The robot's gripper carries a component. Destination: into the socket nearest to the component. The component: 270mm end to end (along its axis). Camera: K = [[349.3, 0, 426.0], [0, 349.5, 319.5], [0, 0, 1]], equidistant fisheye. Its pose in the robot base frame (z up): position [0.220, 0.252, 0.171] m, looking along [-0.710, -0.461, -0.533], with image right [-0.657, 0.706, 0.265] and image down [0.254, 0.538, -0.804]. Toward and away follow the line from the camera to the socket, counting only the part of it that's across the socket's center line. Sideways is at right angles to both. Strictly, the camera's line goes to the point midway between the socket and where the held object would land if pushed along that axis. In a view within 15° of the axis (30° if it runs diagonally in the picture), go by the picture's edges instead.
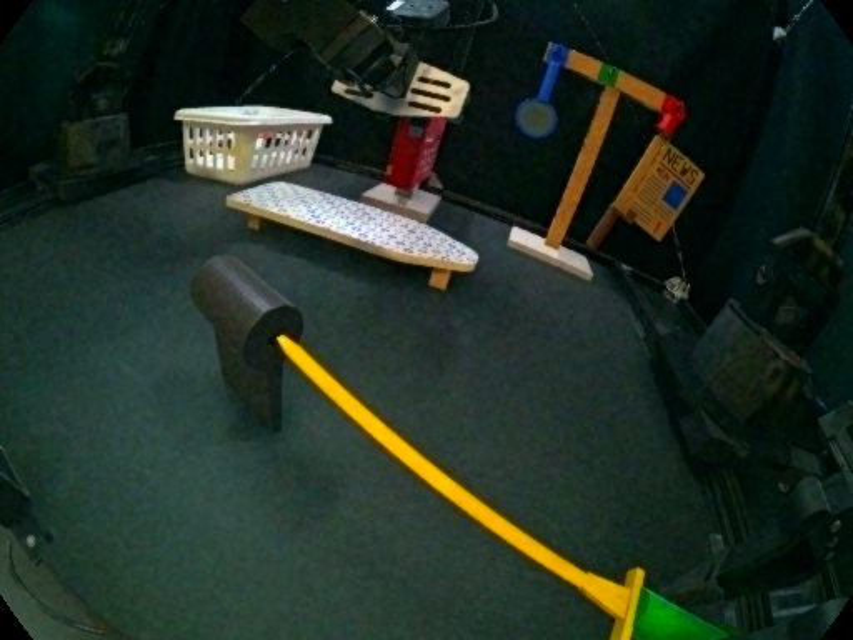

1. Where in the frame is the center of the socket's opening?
(274, 339)

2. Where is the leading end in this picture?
(279, 336)

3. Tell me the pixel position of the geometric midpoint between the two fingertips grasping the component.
(648, 628)

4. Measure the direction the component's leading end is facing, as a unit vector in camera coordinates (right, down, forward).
[-0.77, -0.59, 0.24]

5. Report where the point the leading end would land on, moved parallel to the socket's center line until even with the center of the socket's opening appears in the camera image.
(267, 325)

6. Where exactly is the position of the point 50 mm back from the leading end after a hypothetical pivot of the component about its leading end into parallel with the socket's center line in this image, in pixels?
(377, 418)

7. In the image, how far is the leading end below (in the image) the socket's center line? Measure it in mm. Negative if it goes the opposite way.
-2.1

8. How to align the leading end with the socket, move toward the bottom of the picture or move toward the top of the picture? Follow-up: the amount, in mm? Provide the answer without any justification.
Down, 2.1 mm

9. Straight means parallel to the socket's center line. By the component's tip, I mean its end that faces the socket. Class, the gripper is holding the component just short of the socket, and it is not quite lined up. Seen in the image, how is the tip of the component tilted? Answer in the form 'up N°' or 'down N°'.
up 3.3°

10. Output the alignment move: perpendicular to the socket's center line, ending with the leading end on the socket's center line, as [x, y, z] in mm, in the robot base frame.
[-3.6, -0.6, -8.5]

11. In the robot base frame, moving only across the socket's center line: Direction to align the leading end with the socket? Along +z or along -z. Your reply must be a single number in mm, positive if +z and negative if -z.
-8.5

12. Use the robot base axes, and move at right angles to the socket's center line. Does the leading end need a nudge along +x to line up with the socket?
No

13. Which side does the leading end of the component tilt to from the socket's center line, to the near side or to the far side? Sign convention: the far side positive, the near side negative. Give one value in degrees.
-7.7

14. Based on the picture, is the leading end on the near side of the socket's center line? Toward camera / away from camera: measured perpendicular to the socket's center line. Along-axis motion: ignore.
Yes

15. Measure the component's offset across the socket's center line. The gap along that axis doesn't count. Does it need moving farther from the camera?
Yes.

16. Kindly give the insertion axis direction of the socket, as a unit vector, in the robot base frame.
[0.15, -0.99, 0.00]
